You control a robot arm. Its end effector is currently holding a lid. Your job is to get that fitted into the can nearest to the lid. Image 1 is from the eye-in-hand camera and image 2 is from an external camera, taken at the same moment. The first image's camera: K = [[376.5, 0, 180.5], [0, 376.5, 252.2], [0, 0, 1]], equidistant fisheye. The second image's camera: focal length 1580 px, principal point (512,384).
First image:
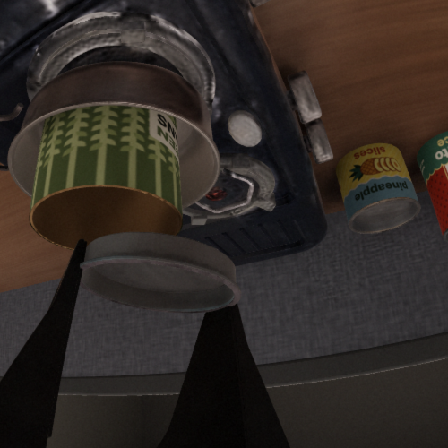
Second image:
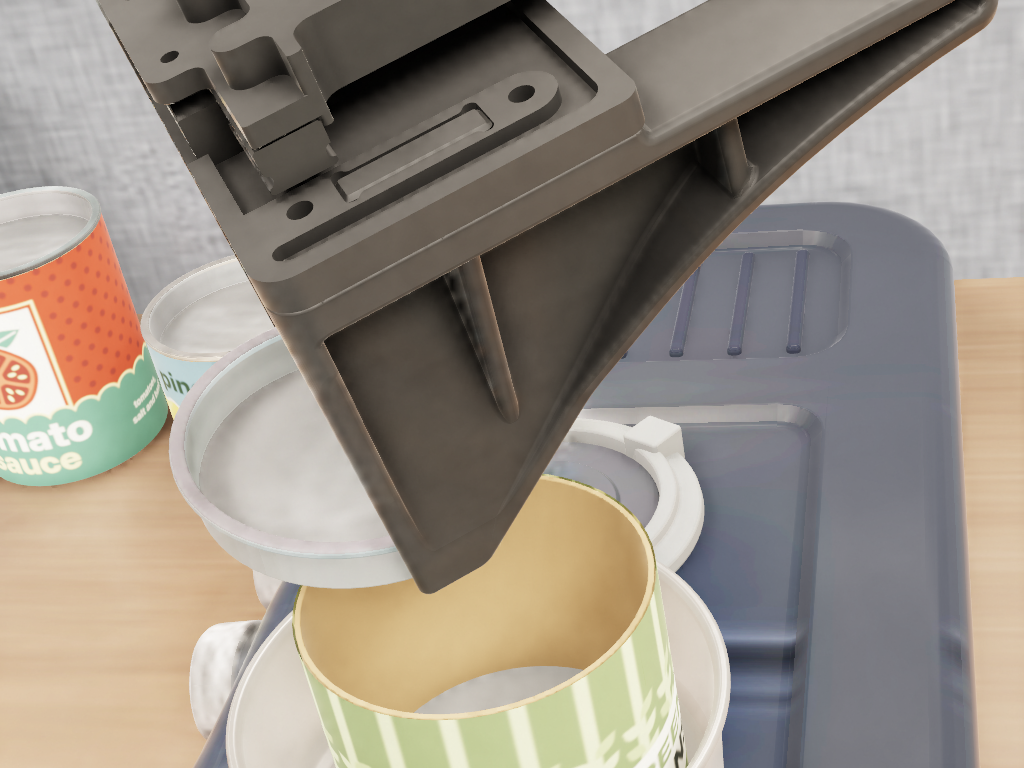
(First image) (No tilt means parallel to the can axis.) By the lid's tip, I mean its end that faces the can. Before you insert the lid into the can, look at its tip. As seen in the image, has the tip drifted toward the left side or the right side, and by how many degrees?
The right side, 9 degrees

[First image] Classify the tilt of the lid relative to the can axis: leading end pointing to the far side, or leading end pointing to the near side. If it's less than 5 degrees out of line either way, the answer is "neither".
neither
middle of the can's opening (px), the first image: (105,225)
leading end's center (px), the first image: (159,264)
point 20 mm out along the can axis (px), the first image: (104,272)
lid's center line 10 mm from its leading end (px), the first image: (156,289)
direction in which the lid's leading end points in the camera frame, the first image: [0.11, -0.92, 0.38]
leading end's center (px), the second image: (365,465)
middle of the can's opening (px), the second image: (472,584)
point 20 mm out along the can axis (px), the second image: (450,492)
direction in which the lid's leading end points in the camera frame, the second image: [0.06, 0.77, 0.64]
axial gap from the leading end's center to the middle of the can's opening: 17.5 mm
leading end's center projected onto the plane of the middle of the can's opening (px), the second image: (386,543)
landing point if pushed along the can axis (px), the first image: (158,224)

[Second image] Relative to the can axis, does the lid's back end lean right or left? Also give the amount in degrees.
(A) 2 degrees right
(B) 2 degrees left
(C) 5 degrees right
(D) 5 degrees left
C

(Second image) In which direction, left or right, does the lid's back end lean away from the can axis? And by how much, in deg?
right, 5 degrees

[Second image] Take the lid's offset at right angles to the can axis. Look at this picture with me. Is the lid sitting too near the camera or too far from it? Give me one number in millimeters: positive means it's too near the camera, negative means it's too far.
-17.5 mm

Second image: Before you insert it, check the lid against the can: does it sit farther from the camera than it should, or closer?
Farther
